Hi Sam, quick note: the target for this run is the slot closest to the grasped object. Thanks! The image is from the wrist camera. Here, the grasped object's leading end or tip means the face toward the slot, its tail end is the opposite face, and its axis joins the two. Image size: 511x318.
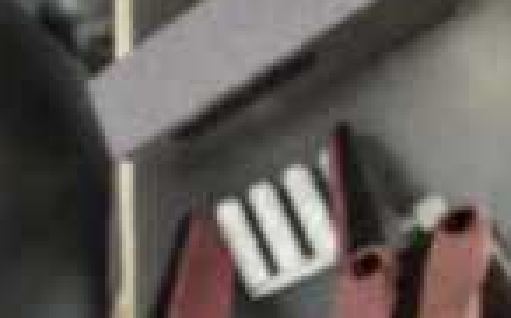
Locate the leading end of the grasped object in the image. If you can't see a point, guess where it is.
(275, 178)

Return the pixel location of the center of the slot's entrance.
(242, 100)

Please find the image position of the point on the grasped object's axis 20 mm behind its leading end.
(300, 236)

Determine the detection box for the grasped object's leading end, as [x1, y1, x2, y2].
[211, 144, 342, 208]

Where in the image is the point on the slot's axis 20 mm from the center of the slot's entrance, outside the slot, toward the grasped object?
(268, 161)

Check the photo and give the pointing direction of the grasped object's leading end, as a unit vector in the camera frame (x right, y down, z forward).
[-0.40, -0.91, 0.15]

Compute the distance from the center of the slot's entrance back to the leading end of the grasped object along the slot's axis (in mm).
20 mm

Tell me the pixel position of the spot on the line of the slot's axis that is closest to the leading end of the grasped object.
(268, 161)

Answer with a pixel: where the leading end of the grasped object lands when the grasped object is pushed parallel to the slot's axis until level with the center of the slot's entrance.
(252, 123)

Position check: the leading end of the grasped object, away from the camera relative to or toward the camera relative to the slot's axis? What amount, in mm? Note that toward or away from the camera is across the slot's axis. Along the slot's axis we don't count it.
Unclear from this view: somewhere between 12 mm away and 23 mm away. I'd look again from closer, or from another side.

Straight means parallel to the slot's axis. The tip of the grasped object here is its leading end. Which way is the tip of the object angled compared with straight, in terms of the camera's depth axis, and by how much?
Toward the camera, 3.9°
